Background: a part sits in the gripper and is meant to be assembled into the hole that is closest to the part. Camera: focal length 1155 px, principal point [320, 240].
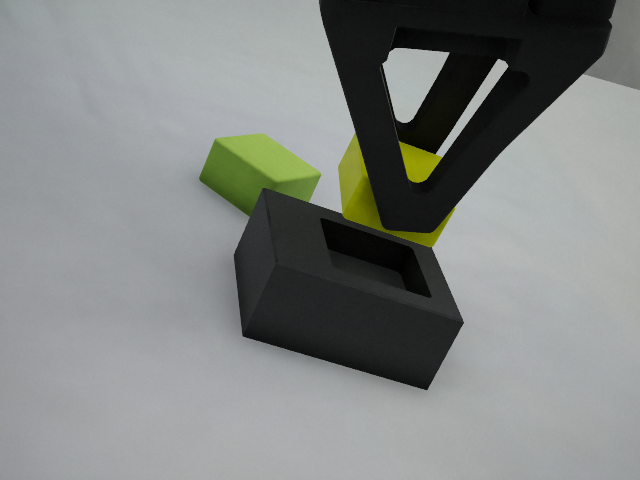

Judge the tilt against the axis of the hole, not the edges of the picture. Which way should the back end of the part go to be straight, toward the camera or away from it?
Away from the camera, by 7.7°.
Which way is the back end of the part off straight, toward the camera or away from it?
Toward the camera, by 7.7°.
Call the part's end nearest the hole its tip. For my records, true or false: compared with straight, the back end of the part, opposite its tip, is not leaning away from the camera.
True
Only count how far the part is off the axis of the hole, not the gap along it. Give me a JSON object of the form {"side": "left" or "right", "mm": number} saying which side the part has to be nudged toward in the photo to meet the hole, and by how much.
{"side": "right", "mm": 4}
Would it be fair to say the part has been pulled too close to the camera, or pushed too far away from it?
pushed
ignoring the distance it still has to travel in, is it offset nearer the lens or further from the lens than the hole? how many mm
further from the lens, 10 mm
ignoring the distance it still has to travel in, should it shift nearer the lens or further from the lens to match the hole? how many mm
nearer the lens, 10 mm
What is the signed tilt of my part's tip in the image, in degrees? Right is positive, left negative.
-2.3°
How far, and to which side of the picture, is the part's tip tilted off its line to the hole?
2.3° to the left
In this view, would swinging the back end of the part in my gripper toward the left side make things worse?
No
